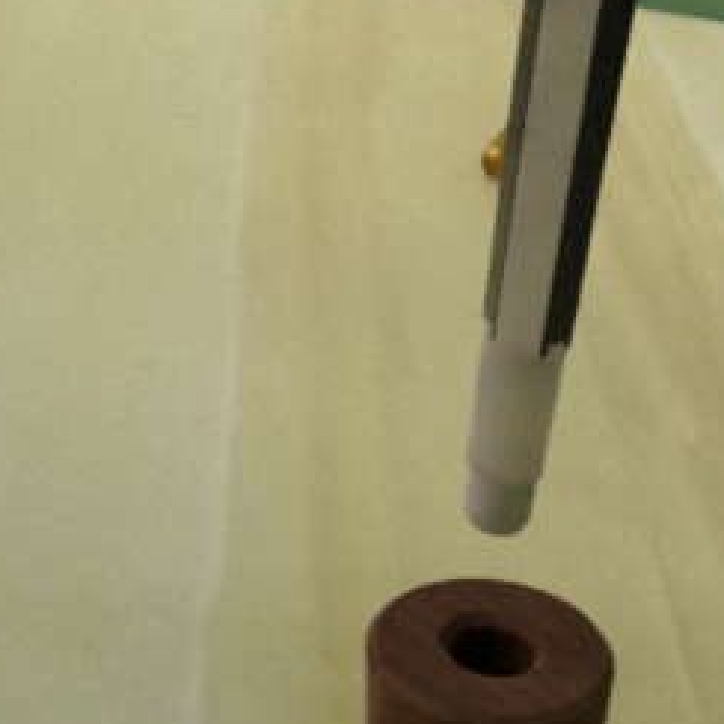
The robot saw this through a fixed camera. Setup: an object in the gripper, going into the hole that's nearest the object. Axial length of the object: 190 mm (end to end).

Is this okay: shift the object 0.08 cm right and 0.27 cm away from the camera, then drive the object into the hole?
Not yet. That move goes the wrong way. Tilt the object's upper end 4° left and 7° away from the camera, pivoting on its lower end. Move the object 0.08 cm right and 0.27 cm toward the camera. Then slide it straight in.
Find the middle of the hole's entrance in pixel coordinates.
[493, 642]
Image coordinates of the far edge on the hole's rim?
[495, 614]
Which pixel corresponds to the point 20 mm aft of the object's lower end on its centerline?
[526, 331]
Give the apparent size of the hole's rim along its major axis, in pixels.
99
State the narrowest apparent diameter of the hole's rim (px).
57
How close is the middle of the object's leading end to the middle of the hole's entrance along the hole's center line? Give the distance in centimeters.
1.27 cm
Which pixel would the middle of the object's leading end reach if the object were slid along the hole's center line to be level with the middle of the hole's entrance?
[486, 627]
